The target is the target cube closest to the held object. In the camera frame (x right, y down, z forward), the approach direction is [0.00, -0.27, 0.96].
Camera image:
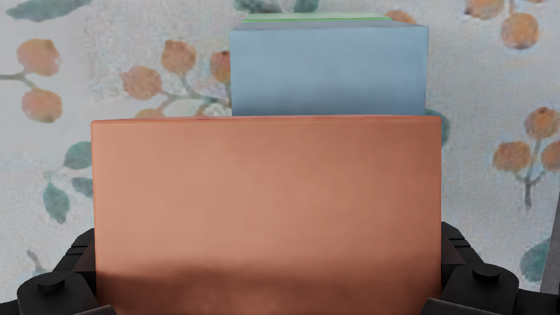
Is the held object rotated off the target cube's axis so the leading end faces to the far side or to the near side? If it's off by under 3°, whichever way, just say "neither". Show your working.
Leading end at (269, 224)
50 mm back along its center line: (270, 264)
If it were straight, that would be at (265, 304)
The difference has a component of 37.4 px to the near side
At about 3.82 px/mm, that's 37.4 / 3.82 = 9.8 mm
Its back end leans asin(9.8 / 50) = 11° that way, so its leading end points to the far side
Answer: Far side
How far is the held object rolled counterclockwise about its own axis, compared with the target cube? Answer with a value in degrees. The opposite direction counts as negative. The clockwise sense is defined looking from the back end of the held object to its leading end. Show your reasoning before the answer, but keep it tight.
Across its leading end, its midline runs from (160, 226) to (377, 223)
Matched to the target cube, that would run from (160, 227) to (377, 222)
So it's rolled about 0°
Answer: 0
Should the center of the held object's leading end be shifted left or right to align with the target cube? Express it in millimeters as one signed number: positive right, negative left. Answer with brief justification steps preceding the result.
Leading end at (269, 224), target cube at (328, 127)
Gap along the axis ≈ 31.2 mm
Pushed straight on, it lands at (270, 193)
Its miss has a component of 64.5 px left
Scale that way ≈ 2.72 px/mm
Offset = 64.5 / 2.72 = 23.7 mm
Answer: 23.7
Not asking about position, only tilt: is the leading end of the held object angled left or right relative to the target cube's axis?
Left
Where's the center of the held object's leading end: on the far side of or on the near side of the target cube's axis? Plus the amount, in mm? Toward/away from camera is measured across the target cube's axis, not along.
22.4 mm to the far side
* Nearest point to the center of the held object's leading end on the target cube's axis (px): (336, 149)
